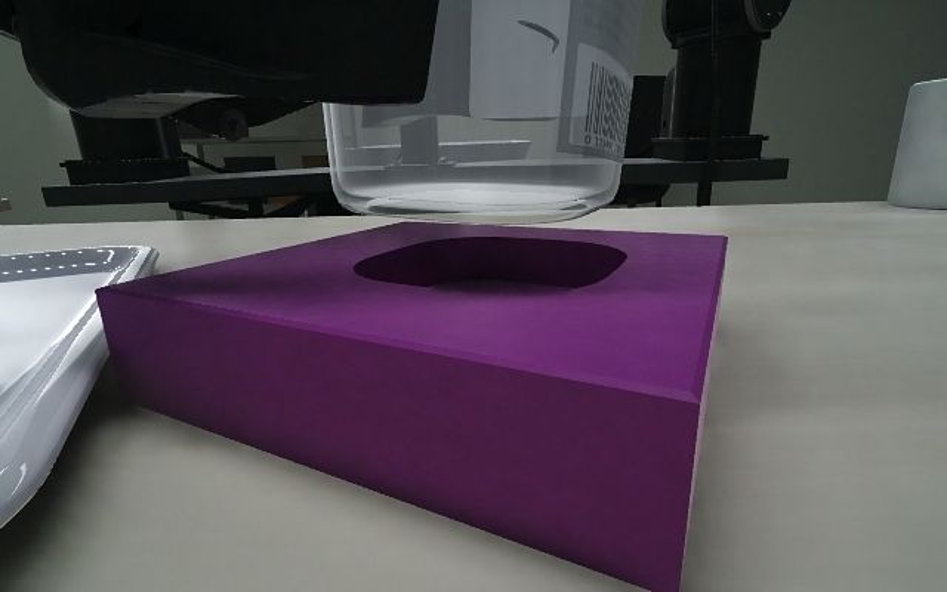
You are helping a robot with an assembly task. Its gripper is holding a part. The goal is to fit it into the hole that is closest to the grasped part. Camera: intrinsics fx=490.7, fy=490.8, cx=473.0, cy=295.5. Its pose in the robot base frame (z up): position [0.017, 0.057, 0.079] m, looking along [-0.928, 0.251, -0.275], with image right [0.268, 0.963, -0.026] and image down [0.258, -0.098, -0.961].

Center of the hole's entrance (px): (493, 257)
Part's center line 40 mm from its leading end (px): (481, 22)
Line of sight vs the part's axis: 84 deg
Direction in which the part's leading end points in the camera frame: [-0.01, 0.96, 0.29]
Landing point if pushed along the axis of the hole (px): (481, 260)
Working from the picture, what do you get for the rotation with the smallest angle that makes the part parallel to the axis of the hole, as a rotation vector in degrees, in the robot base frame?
[2, -1, 0]
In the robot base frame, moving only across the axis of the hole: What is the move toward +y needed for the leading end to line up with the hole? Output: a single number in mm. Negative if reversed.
3.8
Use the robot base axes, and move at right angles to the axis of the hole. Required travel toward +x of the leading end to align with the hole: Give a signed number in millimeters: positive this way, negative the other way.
-1.9
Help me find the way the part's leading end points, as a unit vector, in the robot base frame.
[-0.02, -0.03, -1.00]
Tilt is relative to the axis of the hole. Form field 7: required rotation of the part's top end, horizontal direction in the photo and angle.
Left, 2°
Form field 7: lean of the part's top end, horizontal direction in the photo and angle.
Right, 2°
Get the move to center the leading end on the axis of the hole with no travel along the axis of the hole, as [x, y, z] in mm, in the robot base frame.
[-1.9, 3.8, 0.0]
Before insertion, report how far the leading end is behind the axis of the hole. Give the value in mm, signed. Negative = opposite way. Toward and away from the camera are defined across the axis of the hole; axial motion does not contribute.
-2.9
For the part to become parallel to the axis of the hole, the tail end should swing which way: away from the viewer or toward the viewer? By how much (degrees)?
Away, 1 deg
